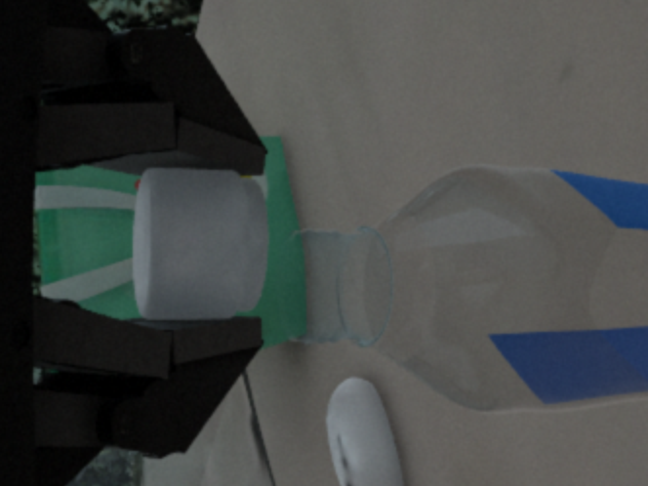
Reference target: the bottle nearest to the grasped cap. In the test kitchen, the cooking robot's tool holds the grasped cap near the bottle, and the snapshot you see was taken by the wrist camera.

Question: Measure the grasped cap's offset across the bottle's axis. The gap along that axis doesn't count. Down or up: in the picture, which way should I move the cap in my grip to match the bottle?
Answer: down
